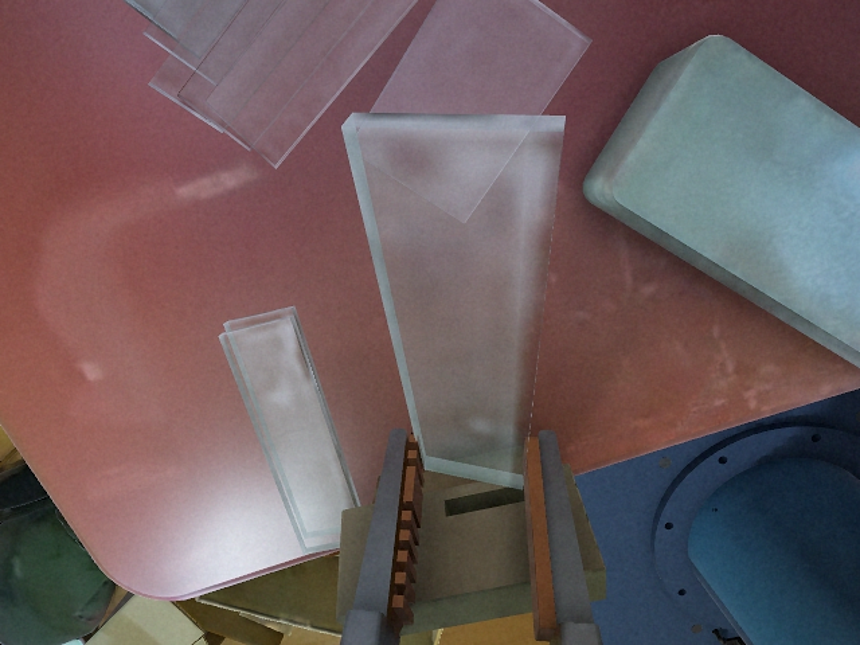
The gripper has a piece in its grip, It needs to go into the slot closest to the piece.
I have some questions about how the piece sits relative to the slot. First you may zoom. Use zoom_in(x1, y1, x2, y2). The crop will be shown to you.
zoom_in(280, 180, 710, 610)
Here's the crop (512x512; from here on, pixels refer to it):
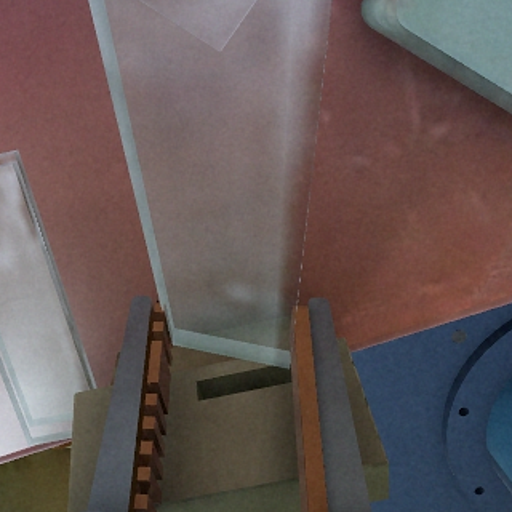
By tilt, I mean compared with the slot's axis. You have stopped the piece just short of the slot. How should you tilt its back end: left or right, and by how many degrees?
Left, 6.7°
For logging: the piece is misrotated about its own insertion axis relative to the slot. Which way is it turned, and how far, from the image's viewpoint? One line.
clockwise 20.8 degrees
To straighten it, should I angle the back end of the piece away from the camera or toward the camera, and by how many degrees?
Away from the camera, 6.7 degrees
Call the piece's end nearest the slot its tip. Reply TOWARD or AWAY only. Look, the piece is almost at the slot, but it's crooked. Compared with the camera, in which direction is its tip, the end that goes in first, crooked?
AWAY
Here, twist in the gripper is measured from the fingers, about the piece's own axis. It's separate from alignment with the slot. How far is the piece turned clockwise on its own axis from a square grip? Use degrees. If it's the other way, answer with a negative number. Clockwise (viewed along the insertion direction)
11.1
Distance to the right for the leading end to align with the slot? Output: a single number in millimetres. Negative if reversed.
2.7
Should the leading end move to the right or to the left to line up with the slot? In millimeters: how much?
2.7 mm right
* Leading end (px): (230, 347)
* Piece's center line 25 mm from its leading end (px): (225, 286)
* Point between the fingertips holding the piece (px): (229, 319)
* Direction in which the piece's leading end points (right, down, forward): [0.10, 0.68, 0.73]
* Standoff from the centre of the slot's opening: 15.2 mm
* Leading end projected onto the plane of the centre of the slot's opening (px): (241, 381)
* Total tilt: 9.4 degrees
